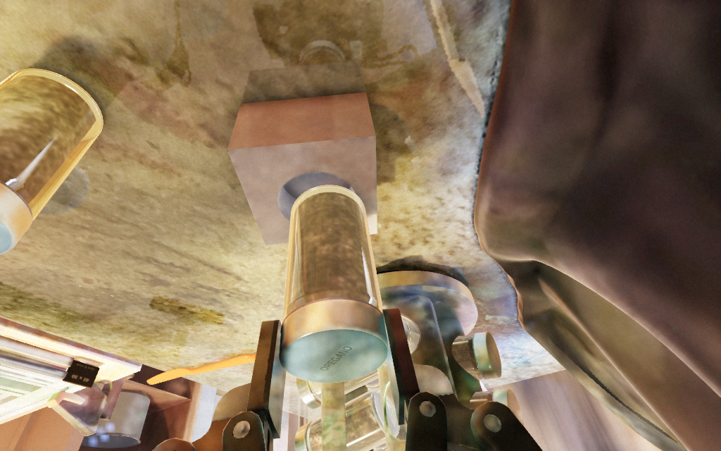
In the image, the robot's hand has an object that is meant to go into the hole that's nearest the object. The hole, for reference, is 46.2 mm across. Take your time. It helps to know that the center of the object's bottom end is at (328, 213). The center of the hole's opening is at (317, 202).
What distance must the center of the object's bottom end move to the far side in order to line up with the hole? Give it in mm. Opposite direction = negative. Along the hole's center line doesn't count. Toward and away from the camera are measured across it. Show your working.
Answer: Leading end at (328, 213), hole at (317, 202)
Gap along the axis ≈ 4.2 mm
Pushed straight in, it lands at (328, 208)
Its miss has a component of 5.8 px to the far side
Scale that way ≈ 1.21 px/mm
Offset = 5.8 / 1.21 = 4.8 mm
So: -4.8

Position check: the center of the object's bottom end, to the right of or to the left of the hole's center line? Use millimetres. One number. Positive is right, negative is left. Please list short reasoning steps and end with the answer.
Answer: Leading end at (328, 213), hole at (317, 202)
Gap along the axis ≈ 4.2 mm
Pushed straight in, it lands at (328, 208)
Its miss has a component of 10.8 px right
Scale that way ≈ 1.68 px/mm
Offset = 10.8 / 1.68 = 6.4 mm
So: 6.4

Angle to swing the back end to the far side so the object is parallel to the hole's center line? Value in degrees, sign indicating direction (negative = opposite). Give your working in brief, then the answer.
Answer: Leading end at (328, 213)
50 mm back along its center line: (331, 277)
If it were straight, that would be at (331, 284)
The difference has a component of 5.7 px to the near side
At about 1.14 px/mm, that's 5.7 / 1.14 = 5.0 mm
Its back end leans asin(5.0 / 50) = 6° that way, so its leading end points to the far side
So: 6
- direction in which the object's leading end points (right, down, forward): [-0.10, -0.66, 0.75]
